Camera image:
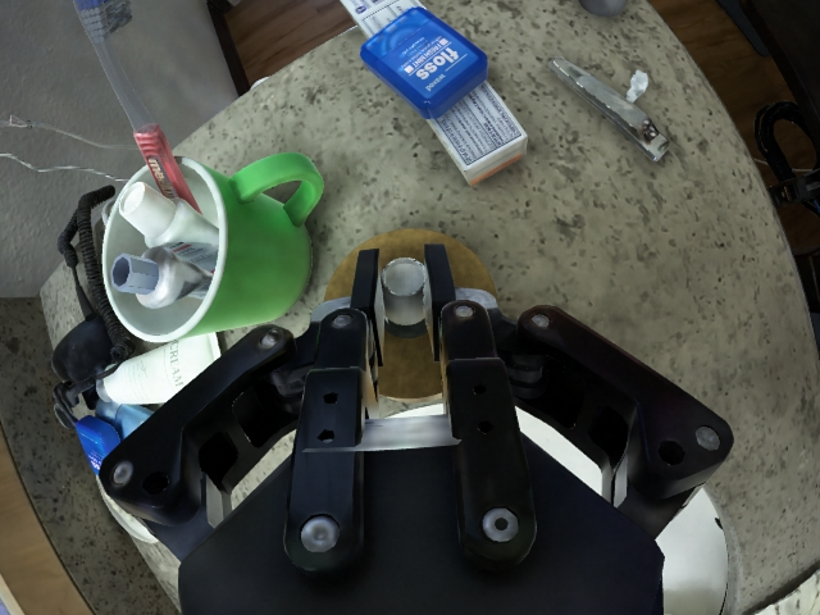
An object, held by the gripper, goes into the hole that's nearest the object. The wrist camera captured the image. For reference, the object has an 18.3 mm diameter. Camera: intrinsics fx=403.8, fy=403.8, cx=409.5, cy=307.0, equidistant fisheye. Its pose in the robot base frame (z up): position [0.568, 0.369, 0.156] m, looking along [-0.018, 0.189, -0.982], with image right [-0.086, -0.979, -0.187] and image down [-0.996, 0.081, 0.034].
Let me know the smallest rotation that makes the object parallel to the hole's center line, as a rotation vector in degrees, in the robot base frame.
[-3, -10, 0]

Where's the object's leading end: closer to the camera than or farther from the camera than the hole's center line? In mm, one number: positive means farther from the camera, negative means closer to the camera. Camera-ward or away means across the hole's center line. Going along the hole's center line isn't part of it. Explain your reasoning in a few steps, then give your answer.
Leading end at (406, 303), hole at (408, 308)
Gap along the axis ≈ 8.6 mm
Pushed straight in, it lands at (408, 309)
Its miss has a component of 1.6 px closer to the camera
Scale that way ≈ 2.49 px/mm
Offset = 1.6 / 2.49 = 0.6 mm
Final answer: -0.6

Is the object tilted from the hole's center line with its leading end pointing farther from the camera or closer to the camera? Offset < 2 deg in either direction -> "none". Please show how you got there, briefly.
If it were straight, the object would be seen about 18° from end-on
It's seen about 27° from end-on
Its rear end leans 27 - 18 = 9° farther from the camera, so its leading end points closer to the camera
Final answer: Closer

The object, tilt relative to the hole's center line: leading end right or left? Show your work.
Leading end at (406, 303)
10 mm back along its center line: (405, 290)
If it were straight, that would be at (403, 294)
The difference has a component of 2.8 px right
At about 2.94 px/mm, that's 2.8 / 2.94 = 1.0 mm
Its rear end leans asin(1.0 / 10) = 6° that way, so its leading end points left
Final answer: Left

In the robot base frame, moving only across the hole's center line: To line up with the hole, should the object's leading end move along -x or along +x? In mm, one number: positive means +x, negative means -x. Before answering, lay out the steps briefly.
Move right ≈ 0.2 mm, along [0.22, -0.96, -0.19]
Move farther from the camera ≈ 0.7 mm, along [0.93, 0.27, -0.26]
x: 0.2 × 0.22 + 0.7 × 0.93 = 0.7 mm
Final answer: 0.7

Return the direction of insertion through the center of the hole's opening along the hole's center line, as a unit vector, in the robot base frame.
[-0.30, 0.12, -0.95]

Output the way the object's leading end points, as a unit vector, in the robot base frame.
[-0.46, 0.17, -0.87]
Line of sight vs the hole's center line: 17 deg
